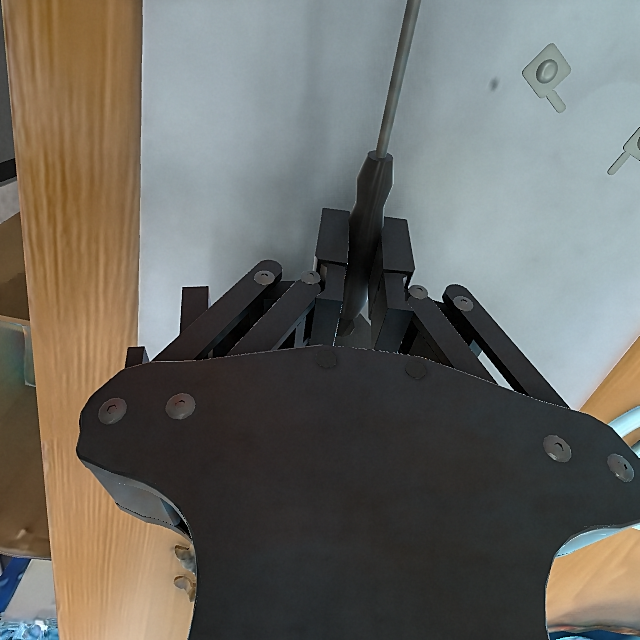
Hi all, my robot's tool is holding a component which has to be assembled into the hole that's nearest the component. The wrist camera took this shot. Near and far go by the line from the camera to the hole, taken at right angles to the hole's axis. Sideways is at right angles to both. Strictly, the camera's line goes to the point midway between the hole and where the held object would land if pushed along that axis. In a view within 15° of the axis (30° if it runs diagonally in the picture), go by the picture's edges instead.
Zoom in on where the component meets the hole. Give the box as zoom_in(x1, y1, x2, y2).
zoom_in(280, 210, 430, 360)
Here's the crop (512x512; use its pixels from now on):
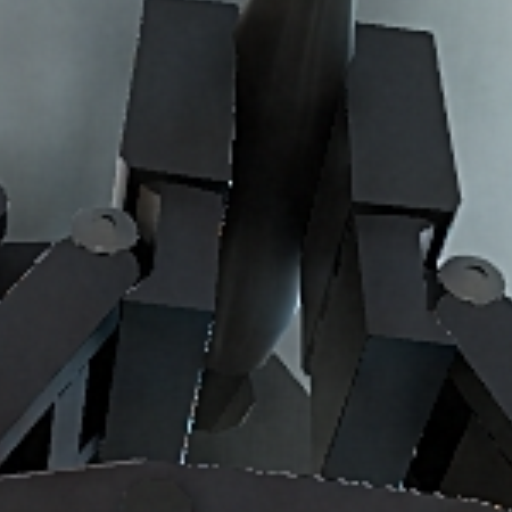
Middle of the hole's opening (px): (189, 375)
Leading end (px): (225, 351)
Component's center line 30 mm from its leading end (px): (287, 71)
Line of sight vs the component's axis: 47°
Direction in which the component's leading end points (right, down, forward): [-0.11, 0.70, 0.71]

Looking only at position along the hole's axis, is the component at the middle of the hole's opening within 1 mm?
Yes
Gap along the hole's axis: 0.7 mm
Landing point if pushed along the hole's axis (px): (222, 356)

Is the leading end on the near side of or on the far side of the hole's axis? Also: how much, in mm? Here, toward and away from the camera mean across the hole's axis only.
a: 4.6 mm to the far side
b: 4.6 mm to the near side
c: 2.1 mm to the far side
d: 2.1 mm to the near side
a

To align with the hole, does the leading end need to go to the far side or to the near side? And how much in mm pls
Near side, 4.6 mm

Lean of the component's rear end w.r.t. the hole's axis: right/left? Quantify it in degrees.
Left, 14°

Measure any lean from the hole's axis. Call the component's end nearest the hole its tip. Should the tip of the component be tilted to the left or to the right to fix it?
The tip should be tilted to the left.
